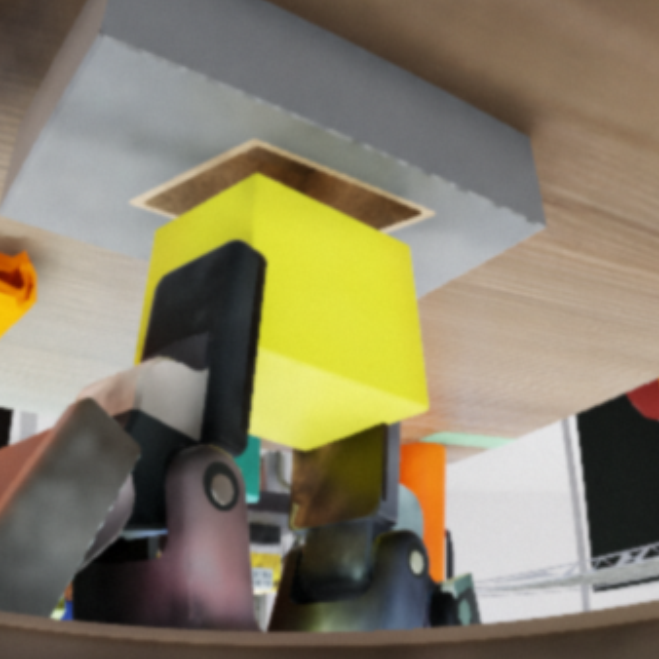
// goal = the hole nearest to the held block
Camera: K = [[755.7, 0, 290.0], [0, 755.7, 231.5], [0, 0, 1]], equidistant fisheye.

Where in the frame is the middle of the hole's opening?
(283, 207)

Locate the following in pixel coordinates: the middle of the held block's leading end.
(283, 237)

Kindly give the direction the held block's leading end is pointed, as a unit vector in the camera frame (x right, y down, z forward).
[0.01, -0.73, 0.68]

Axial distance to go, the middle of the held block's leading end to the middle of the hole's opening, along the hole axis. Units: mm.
9.0 mm

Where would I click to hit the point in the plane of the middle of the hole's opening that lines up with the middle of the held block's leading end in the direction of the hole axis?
(284, 201)

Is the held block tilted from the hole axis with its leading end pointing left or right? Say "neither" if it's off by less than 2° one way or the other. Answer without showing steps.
neither

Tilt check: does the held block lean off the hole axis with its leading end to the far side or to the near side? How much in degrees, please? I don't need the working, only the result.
far side, 12°

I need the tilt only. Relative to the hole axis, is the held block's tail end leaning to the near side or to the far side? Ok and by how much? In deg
near side, 12°

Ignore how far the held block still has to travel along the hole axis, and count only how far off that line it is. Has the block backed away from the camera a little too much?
No

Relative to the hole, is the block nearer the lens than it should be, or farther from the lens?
Nearer
